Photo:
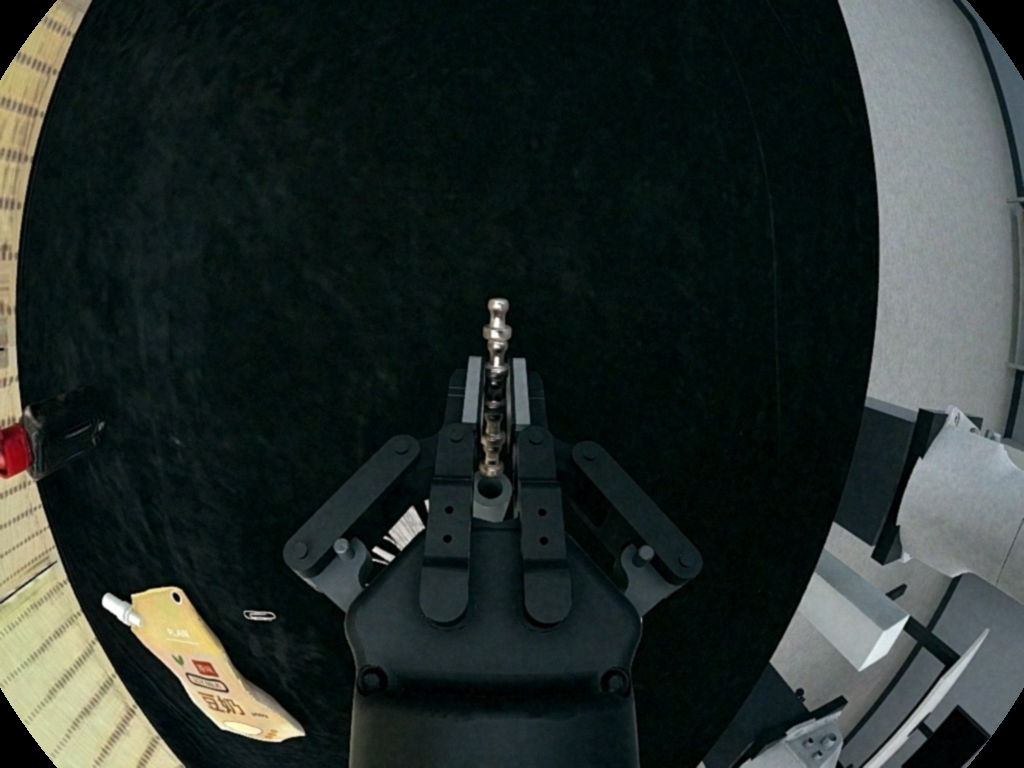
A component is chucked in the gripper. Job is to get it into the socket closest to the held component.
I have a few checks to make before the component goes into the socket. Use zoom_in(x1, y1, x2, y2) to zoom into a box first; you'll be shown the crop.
zoom_in(430, 400, 560, 530)
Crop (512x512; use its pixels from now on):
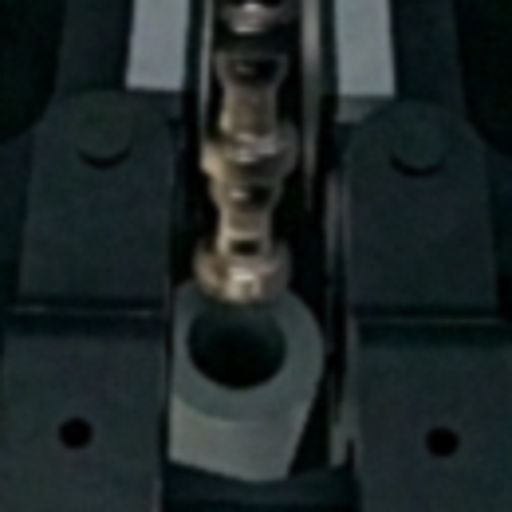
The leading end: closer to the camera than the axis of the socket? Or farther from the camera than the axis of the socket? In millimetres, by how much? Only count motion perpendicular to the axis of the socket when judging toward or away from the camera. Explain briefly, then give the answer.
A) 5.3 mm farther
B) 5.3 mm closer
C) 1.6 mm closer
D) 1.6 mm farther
Leading end at (242, 281), socket at (236, 344)
Gap along the axis ≈ 6.2 mm
Pushed straight in, it lands at (236, 307)
Its miss has a component of 36.2 px farther from the camera
Scale that way ≈ 6.86 px/mm
Offset = 36.2 / 6.86 = 5.3 mm
=> A
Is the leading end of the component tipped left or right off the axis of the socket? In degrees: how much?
10° right
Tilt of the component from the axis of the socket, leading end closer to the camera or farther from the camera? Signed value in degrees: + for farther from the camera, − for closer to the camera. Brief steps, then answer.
If it were straight, the component would be seen about 33° from end-on
It's seen about 56° from end-on
Its tail end leans 56 - 33 = 23° farther from the camera, so its leading end points closer to the camera
=> -23
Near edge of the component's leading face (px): (232, 307)
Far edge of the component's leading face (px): (252, 256)
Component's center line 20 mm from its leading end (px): (247, 137)
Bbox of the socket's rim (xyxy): [186, 302, 286, 389]
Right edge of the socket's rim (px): (286, 357)
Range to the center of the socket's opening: 19.9 cm
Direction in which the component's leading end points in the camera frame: [-0.05, 0.93, 0.37]
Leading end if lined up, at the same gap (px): (243, 319)
